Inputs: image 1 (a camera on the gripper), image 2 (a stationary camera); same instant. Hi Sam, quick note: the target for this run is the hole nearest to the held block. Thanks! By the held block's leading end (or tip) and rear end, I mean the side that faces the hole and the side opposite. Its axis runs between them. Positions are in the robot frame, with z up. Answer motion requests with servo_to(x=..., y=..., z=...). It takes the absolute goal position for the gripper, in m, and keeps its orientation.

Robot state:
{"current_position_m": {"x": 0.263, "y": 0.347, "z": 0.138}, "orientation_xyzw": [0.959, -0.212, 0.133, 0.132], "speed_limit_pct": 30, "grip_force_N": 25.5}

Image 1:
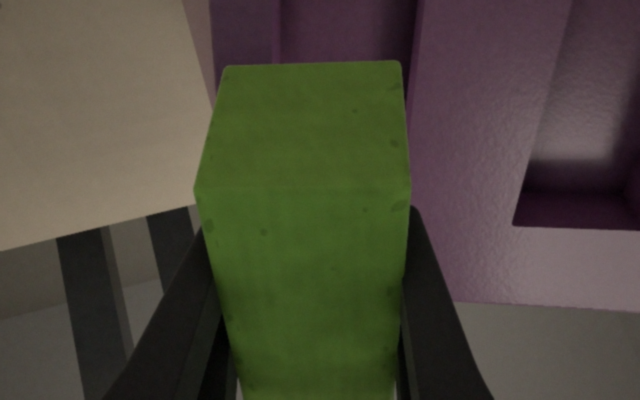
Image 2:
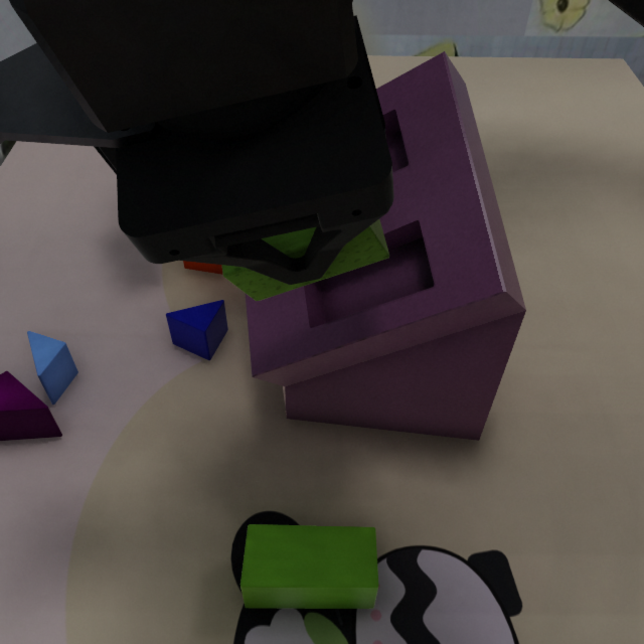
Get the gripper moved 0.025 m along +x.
servo_to(x=0.288, y=0.347, z=0.138)
